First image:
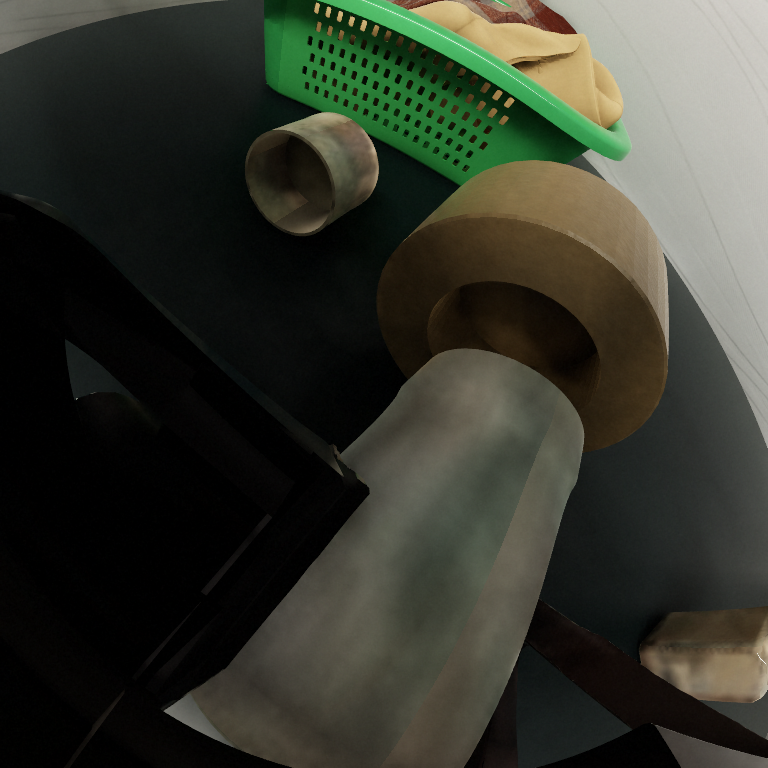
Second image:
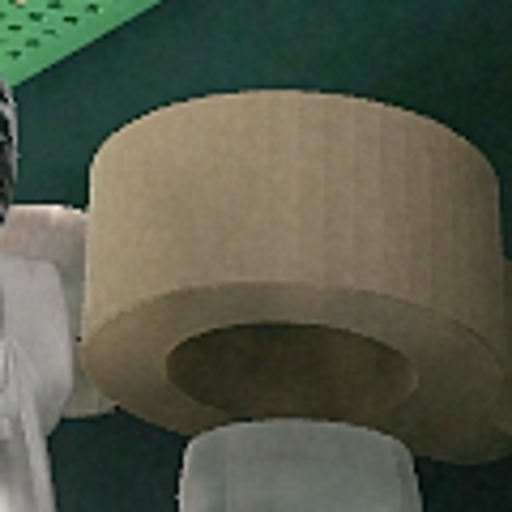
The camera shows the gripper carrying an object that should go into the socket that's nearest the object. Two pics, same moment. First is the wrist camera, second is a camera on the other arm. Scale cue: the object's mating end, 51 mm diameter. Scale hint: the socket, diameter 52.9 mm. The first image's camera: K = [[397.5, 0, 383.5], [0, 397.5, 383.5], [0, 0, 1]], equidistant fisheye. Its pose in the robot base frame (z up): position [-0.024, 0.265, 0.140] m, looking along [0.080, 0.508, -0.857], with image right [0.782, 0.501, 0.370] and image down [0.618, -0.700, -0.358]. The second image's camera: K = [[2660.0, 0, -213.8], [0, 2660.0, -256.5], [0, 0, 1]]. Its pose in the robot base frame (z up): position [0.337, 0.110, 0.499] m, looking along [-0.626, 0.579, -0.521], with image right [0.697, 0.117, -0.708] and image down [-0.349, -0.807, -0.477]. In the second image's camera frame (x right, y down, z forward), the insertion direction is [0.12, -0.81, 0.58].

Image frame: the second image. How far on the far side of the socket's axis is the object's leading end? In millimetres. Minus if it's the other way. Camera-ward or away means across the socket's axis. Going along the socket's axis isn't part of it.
-3.2
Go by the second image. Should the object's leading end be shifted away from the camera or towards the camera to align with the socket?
away
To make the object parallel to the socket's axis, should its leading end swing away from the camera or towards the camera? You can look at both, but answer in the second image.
away
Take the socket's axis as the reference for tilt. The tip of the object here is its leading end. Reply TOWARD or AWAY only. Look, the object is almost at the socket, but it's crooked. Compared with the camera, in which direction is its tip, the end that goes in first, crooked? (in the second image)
TOWARD
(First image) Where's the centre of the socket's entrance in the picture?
(509, 360)
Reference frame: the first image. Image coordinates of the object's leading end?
(499, 415)
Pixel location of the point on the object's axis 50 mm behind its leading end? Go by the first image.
(394, 589)
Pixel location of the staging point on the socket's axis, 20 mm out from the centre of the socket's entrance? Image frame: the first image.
(485, 412)
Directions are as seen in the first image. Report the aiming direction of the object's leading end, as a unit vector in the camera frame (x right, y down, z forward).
[0.55, -0.71, 0.44]
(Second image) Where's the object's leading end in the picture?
(297, 454)
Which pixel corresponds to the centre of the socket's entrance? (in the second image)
(290, 374)
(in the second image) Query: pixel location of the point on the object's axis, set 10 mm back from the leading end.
(298, 502)
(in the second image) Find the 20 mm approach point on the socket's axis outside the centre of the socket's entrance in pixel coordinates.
(289, 464)
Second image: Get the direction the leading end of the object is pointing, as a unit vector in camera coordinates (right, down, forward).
[0.07, -0.85, 0.52]
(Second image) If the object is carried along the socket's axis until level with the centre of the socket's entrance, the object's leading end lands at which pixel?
(298, 368)
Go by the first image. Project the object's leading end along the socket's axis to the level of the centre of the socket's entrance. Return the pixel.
(521, 365)
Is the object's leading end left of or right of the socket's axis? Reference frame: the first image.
right
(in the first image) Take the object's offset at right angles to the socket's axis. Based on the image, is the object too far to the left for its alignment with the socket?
No
